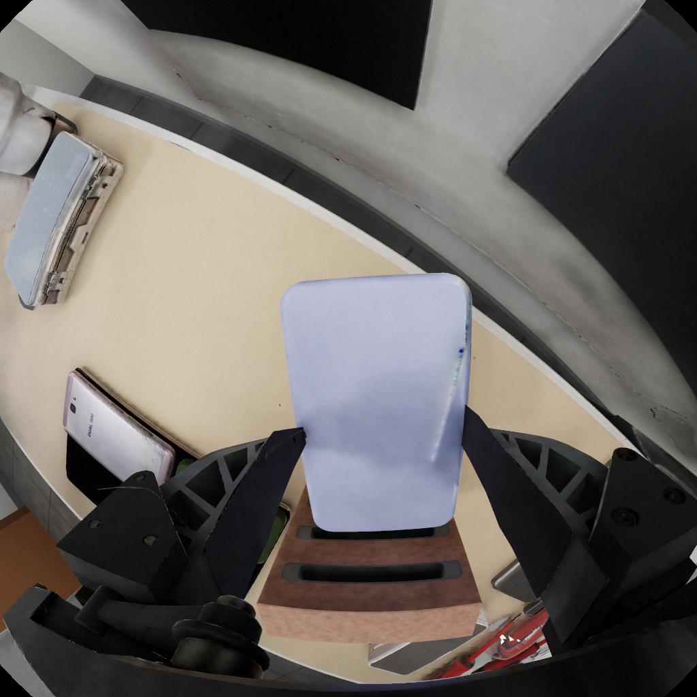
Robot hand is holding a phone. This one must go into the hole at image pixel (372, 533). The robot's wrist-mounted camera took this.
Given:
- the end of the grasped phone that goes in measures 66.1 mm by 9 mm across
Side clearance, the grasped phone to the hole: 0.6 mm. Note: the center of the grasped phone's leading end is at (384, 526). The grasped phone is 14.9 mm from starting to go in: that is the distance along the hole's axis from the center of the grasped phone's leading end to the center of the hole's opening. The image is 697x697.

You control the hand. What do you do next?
Tilt the phone's rear end 10° to the far side, pivoting on its leading end. Move the phone 5.9 mm left and 12.8 mm to the far side. Then guide it straight in.
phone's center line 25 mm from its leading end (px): (383, 489)
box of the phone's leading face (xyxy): [324, 516, 444, 533]
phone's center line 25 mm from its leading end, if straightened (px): (383, 483)
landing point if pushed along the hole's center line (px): (384, 548)
